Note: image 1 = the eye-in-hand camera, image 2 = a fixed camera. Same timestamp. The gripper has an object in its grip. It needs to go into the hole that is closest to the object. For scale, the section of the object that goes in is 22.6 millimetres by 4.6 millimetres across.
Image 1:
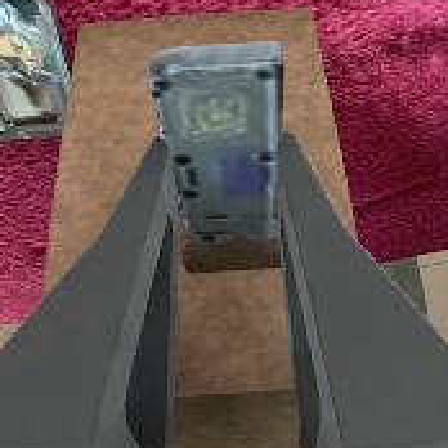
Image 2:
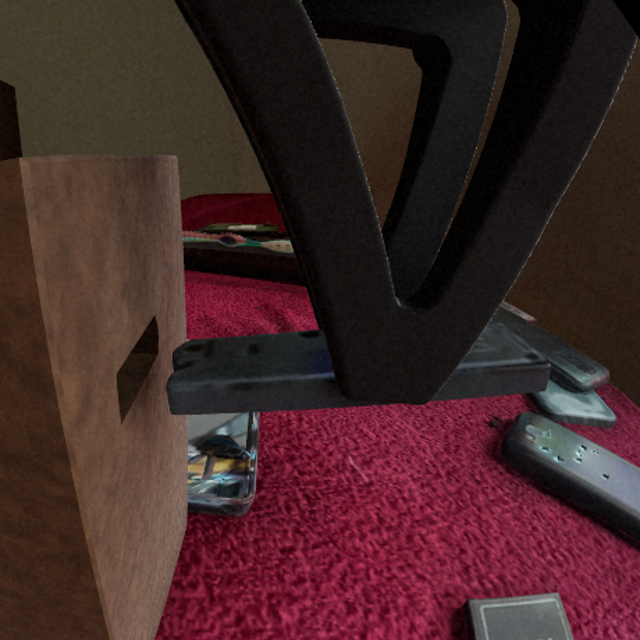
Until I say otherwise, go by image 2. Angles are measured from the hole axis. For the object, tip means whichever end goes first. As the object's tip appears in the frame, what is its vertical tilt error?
Tip tilted down
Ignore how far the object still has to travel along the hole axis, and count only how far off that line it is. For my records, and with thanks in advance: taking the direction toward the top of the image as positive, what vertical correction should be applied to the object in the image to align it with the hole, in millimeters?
+1.9 mm
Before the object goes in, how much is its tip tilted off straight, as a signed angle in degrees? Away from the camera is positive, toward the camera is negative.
+2.9°
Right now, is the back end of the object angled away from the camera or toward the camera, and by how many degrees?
Toward the camera, 2.9 degrees
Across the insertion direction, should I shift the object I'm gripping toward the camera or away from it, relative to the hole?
I should shift it toward the camera.
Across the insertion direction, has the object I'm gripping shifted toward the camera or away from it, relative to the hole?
It has shifted away from the camera.
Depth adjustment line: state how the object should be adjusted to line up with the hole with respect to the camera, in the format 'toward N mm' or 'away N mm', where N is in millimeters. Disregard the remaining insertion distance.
toward 1.5 mm
